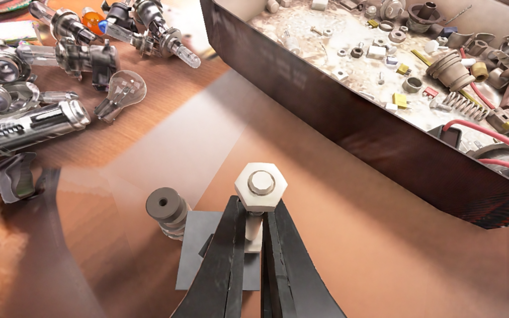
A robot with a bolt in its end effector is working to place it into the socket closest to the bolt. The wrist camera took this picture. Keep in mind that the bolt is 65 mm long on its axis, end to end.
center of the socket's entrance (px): (220, 254)
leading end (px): (250, 236)
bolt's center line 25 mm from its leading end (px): (253, 223)
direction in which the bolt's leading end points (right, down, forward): [-0.06, 0.49, 0.87]
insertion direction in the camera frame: [-0.05, 0.49, 0.87]
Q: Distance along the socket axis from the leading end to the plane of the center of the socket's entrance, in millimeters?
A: Hard to tell when looking along the axis: probably 0 to 11 mm. A side view would settle it.
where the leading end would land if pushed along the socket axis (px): (250, 236)
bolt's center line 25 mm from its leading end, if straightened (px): (252, 223)
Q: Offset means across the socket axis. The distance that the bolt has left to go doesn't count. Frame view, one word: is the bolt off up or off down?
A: up
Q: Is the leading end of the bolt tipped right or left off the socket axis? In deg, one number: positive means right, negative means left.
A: 0
